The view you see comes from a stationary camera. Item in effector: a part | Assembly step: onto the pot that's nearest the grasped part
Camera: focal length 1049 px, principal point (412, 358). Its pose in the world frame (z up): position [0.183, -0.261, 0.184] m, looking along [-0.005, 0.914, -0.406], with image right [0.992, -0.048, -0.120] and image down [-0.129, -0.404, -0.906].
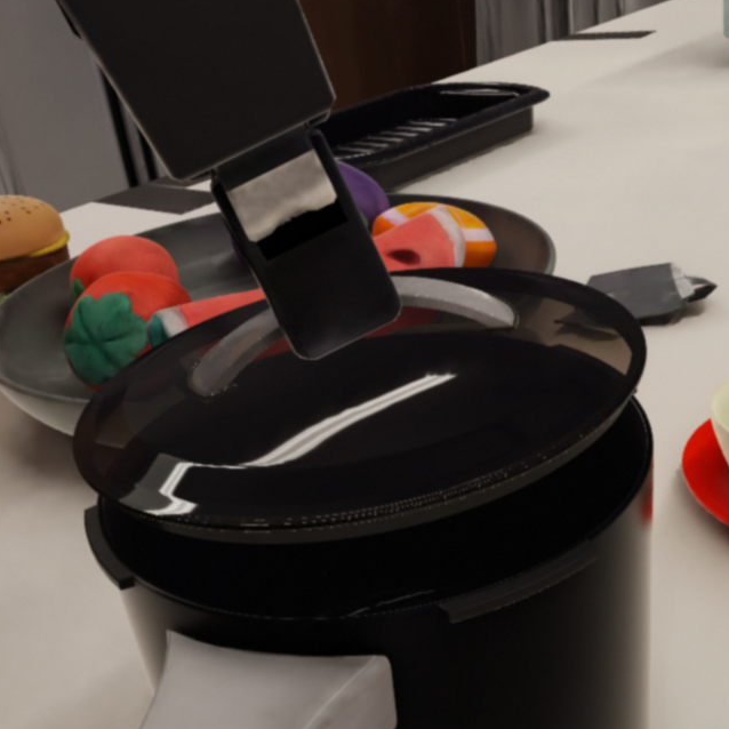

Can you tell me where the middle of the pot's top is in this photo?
(372, 442)
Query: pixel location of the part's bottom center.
(362, 388)
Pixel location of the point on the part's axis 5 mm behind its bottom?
(357, 366)
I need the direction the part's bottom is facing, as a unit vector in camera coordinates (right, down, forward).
[0.16, 0.90, 0.40]
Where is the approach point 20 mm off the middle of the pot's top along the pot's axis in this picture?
(358, 354)
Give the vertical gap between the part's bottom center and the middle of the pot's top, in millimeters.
12.8 mm
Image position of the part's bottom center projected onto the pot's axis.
(363, 387)
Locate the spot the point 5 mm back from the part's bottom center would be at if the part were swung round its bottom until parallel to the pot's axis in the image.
(358, 366)
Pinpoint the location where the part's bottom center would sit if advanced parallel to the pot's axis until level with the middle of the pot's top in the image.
(370, 444)
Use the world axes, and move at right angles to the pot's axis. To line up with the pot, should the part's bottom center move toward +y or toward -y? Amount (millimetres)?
+y, 0.6 mm
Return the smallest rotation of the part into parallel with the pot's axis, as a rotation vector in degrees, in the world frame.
[1, 2, 0]
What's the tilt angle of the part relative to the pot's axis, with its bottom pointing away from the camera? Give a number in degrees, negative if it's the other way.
-0.7
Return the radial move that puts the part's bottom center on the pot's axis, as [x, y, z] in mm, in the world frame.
[0.3, 0.6, 0.0]
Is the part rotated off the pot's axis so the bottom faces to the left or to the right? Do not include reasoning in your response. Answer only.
Right
